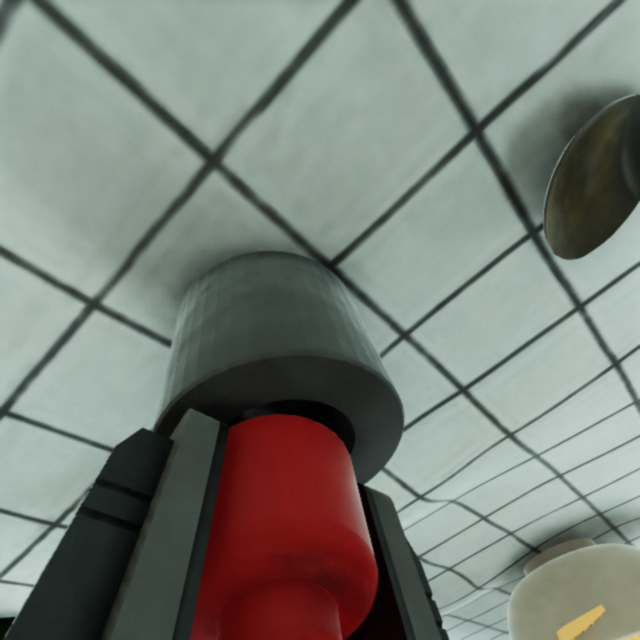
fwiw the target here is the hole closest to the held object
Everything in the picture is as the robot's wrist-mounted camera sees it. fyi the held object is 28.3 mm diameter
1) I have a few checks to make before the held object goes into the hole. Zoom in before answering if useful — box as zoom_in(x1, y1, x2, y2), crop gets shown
zoom_in(70, 280, 430, 640)
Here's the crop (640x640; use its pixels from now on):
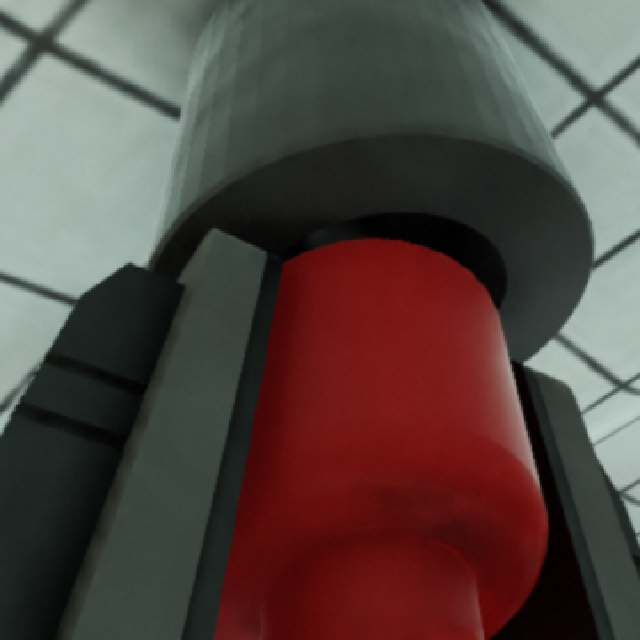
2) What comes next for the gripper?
Tilt the held object's rear end 3° to the right and 13° further from the camera, pivoting on its leading end. Shift the held object 2.3 mm to the right and 2.2 mm further from the camera. Then push it straight in.
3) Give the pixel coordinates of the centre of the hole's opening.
(382, 303)
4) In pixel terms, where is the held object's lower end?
(366, 347)
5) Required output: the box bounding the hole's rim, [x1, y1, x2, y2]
[250, 212, 506, 378]
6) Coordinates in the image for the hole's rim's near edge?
(373, 214)
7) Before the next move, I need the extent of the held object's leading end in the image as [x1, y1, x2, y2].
[225, 233, 499, 446]
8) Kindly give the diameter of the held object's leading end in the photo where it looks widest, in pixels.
276 px
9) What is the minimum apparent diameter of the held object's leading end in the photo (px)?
210 px
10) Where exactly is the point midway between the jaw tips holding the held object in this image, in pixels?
(350, 423)
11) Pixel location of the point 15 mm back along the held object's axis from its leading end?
(368, 483)
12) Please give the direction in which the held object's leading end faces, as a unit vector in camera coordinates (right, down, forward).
[-0.12, -0.37, 0.92]
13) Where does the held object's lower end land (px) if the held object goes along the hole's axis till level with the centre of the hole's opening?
(361, 294)
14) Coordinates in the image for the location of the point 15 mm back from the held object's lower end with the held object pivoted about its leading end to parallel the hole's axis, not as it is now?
(382, 504)
